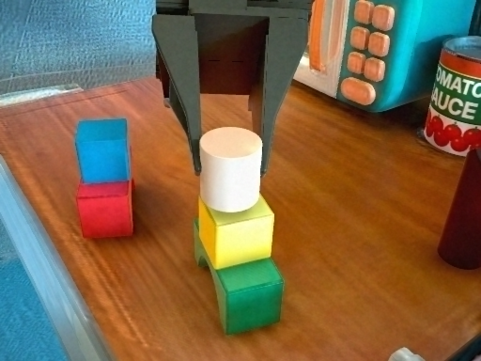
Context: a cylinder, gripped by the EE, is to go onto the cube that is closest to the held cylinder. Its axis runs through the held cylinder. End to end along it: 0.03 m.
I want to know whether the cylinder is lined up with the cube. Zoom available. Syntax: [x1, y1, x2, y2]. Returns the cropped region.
[140, 80, 300, 240]
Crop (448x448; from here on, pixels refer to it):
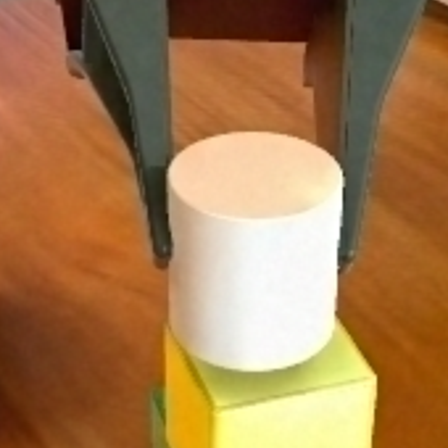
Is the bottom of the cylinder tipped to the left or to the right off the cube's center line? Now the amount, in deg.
left, 0.1 deg
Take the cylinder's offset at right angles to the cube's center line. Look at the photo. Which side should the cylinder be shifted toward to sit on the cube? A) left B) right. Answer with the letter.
B
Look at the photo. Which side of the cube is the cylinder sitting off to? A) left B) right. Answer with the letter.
A
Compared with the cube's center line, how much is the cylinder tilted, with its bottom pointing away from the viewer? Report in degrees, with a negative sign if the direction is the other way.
1.3
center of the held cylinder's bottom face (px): (252, 321)
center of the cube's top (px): (269, 346)
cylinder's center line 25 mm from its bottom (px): (254, 198)
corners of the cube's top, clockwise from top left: (161, 317), (320, 288), (383, 377), (212, 413)
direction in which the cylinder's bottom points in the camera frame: [-0.03, 0.82, 0.57]
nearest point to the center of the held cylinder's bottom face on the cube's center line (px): (270, 319)
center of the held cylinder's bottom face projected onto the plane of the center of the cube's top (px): (251, 348)
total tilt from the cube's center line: 1.3 deg
